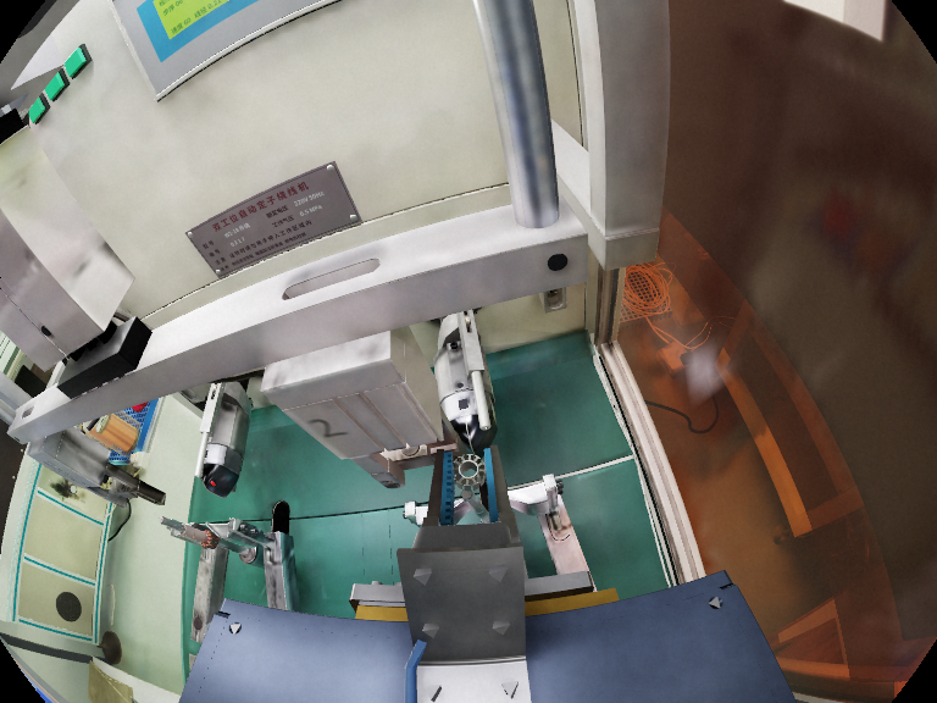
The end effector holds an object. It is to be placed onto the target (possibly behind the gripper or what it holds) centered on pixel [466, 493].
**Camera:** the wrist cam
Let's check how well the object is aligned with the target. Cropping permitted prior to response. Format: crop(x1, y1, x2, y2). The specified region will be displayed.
crop(400, 410, 530, 540)
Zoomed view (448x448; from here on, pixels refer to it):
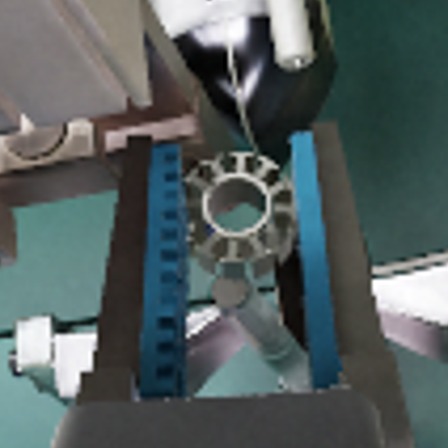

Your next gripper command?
Swing the object's upper end 10° left, pivoting on its leading end. Shift the object 5.1 mm left and 5.2 mm down in the image. Then slide it straight on.
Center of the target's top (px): [229, 289]
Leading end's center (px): [239, 229]
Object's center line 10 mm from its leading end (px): [236, 207]
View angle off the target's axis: 20°
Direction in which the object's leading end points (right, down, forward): [0.04, 0.61, 0.79]
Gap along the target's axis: 15.8 mm
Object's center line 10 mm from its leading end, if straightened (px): [225, 208]
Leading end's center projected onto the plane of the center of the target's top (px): [259, 258]
